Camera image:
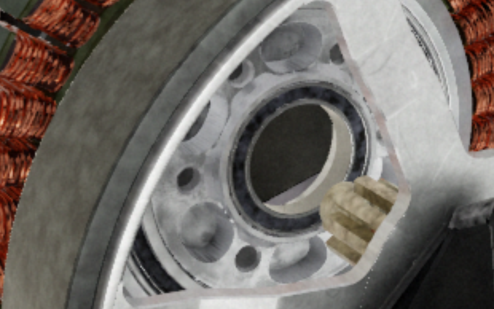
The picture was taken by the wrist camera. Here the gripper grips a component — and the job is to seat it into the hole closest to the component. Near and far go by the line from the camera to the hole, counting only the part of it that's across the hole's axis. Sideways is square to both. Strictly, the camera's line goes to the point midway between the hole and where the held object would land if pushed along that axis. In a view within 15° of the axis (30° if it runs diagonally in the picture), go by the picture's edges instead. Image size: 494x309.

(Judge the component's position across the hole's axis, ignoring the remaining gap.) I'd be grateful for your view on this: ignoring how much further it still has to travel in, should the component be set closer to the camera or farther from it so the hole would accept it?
farther
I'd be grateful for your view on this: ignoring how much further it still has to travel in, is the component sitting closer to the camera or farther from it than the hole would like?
closer
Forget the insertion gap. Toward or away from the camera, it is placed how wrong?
Too much toward the camera
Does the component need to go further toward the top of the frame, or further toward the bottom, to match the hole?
Further toward the top
